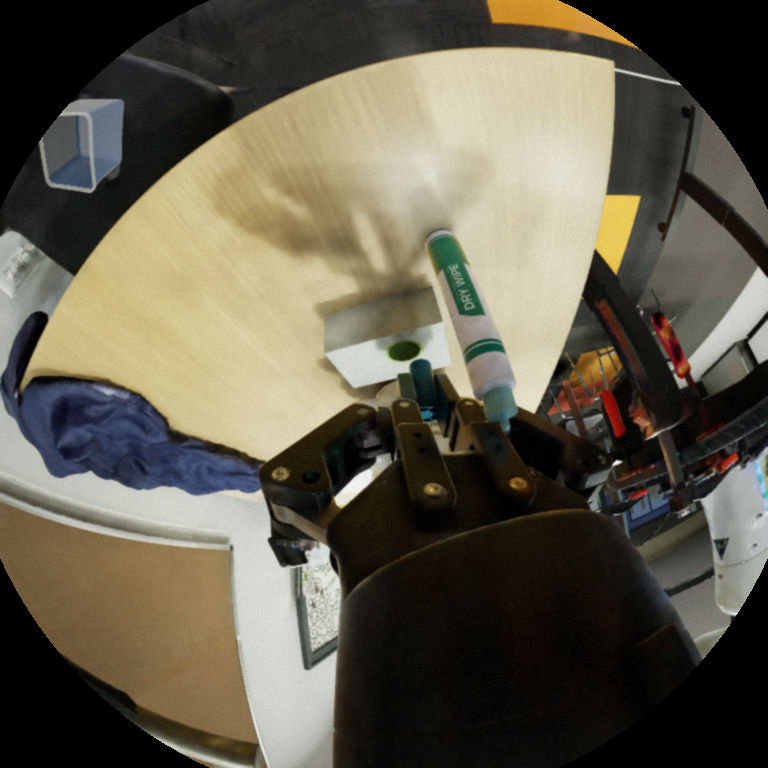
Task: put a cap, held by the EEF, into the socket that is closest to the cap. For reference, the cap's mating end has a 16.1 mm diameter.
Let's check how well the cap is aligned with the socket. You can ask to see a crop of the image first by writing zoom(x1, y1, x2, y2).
zoom(360, 320, 470, 430)
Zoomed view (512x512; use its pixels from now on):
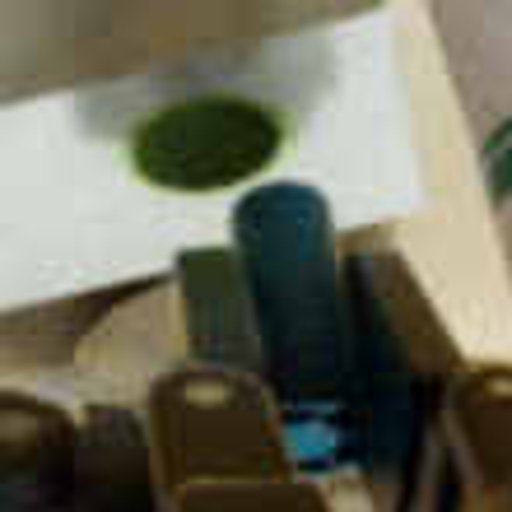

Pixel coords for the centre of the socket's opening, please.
(206, 148)

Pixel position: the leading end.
(280, 212)

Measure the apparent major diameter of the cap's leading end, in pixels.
104

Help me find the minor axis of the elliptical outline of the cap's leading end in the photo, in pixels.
65

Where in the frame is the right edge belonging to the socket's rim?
(281, 134)

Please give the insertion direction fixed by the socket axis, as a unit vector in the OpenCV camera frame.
[-0.09, -0.87, 0.49]

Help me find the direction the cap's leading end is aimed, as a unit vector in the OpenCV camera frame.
[0.01, -0.81, 0.58]

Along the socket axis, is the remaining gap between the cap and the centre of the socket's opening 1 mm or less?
No

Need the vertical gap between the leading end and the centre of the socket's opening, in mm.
11.1

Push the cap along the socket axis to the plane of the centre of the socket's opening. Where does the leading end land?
(267, 145)

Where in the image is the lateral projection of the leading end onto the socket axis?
(217, 215)

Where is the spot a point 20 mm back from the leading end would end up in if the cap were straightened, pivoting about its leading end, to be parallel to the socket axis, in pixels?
(305, 344)

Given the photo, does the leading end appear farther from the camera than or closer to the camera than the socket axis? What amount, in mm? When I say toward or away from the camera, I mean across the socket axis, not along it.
2.0 mm farther

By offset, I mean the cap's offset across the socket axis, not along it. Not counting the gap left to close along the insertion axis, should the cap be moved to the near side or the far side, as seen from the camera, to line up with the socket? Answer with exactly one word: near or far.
near

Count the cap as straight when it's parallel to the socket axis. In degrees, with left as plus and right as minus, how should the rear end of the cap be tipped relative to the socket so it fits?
-4.7°

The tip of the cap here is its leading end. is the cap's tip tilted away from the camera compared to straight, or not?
yes
